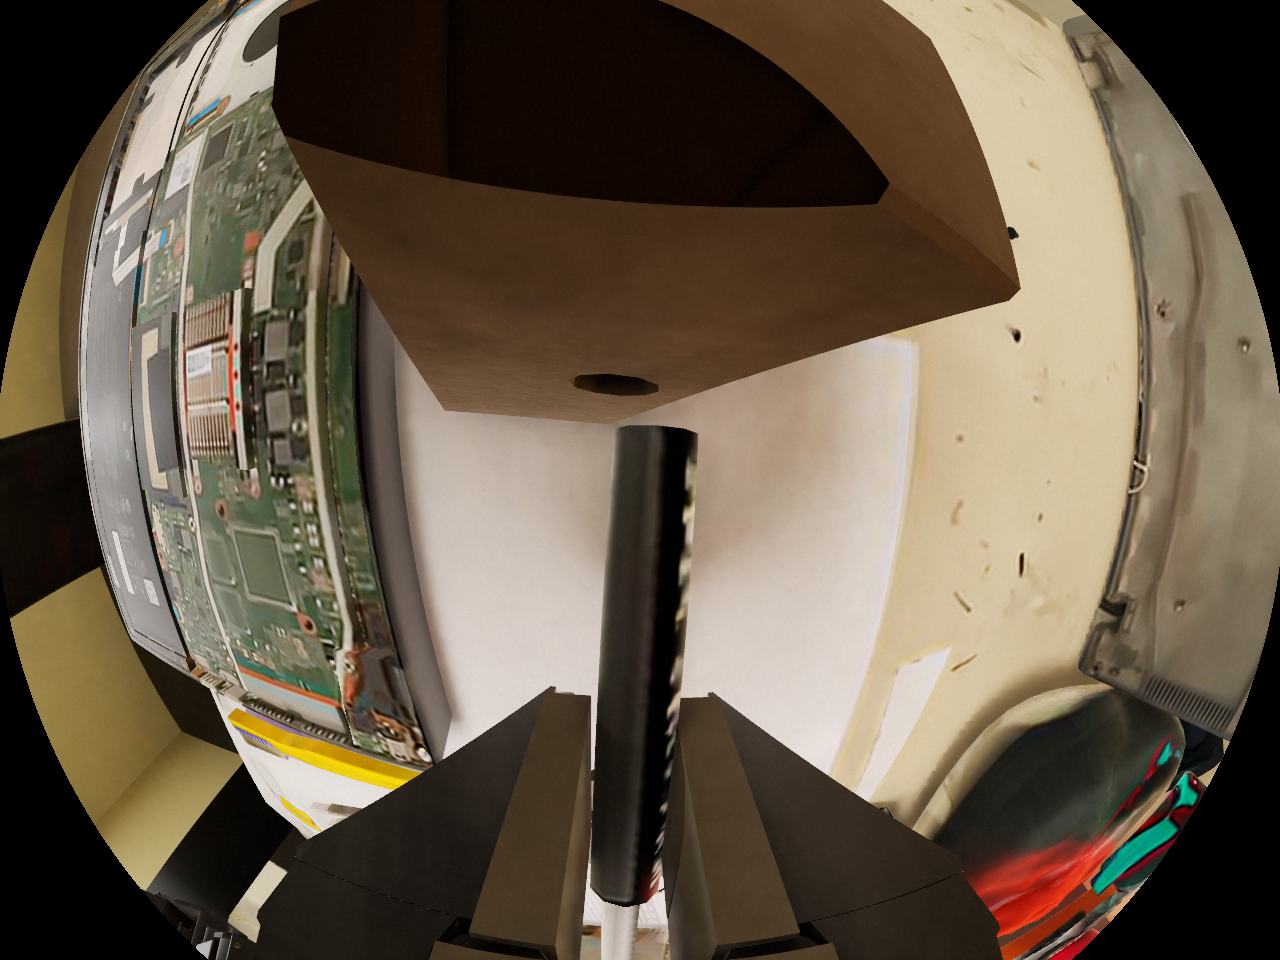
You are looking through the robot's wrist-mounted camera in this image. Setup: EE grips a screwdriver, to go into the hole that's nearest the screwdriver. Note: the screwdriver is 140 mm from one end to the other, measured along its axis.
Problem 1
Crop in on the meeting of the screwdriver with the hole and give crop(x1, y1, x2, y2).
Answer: crop(430, 300, 850, 720)
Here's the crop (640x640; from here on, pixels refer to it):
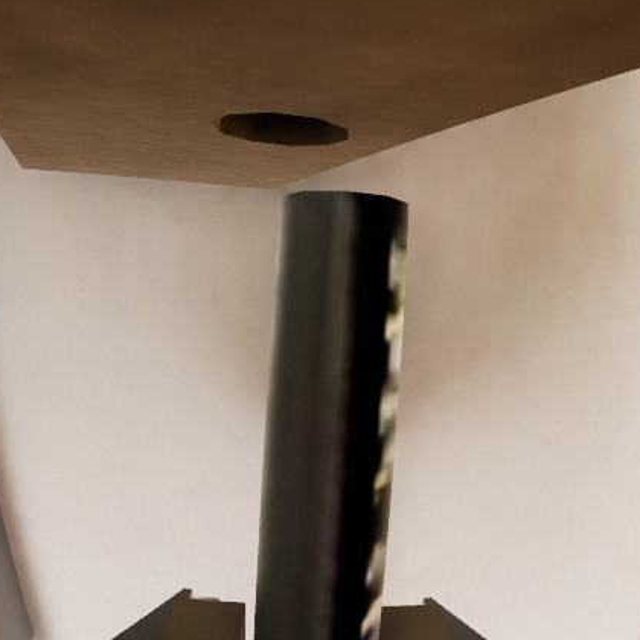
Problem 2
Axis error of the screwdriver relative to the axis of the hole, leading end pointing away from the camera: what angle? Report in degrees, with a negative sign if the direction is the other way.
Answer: -1
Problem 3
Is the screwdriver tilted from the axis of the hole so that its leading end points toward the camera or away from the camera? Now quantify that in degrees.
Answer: Toward, 1°
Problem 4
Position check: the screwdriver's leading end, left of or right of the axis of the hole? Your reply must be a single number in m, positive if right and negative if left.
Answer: 0.005
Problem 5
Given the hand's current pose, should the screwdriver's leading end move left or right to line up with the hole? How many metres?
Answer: Left, 0.005 m
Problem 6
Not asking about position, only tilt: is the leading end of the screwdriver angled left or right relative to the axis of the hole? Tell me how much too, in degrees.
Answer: 0°
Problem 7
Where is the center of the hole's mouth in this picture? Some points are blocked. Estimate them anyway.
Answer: (282, 131)
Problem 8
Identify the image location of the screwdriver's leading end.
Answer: (346, 198)
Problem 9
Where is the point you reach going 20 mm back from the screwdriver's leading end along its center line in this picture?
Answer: (330, 465)
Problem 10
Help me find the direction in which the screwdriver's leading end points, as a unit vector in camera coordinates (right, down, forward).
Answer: [0.06, -1.00, -0.02]
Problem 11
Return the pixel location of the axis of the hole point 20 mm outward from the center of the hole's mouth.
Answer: (265, 399)
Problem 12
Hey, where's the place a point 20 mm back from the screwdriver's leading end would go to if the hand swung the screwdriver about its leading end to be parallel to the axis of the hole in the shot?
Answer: (329, 466)
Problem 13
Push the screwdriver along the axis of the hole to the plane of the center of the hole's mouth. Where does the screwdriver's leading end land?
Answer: (350, 134)
